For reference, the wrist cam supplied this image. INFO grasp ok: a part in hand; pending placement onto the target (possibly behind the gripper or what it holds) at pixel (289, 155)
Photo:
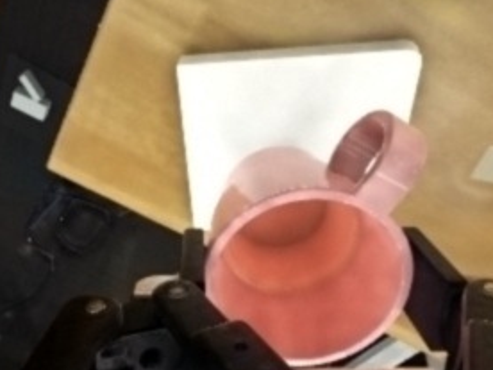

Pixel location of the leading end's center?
(277, 200)

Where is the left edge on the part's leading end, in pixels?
(220, 202)

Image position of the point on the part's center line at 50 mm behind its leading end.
(297, 260)

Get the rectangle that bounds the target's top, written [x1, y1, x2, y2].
[171, 49, 425, 234]

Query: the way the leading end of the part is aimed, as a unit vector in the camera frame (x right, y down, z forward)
[0.03, -0.47, 0.88]

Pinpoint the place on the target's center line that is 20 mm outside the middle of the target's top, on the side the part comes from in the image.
(288, 181)

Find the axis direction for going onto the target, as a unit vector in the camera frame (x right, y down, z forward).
[0.16, -0.68, 0.72]

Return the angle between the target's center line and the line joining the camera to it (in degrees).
33.2°

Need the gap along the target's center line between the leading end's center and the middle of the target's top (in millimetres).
31.6 mm

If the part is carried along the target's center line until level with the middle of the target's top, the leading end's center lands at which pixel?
(279, 157)

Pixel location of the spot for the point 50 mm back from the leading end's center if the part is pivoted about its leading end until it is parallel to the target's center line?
(272, 290)

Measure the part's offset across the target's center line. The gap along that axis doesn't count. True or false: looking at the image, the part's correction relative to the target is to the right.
True

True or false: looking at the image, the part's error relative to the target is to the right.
False

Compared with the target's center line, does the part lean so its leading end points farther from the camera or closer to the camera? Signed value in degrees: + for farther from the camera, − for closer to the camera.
15.0

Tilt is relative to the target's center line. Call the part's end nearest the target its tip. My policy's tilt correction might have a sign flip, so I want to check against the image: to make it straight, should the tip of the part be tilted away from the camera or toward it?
The tip should be tilted toward the camera.

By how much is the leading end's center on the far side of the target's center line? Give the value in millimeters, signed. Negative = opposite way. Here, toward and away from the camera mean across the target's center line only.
1.1

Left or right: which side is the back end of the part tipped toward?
Right

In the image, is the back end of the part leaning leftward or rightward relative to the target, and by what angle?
Rightward, 8.8°
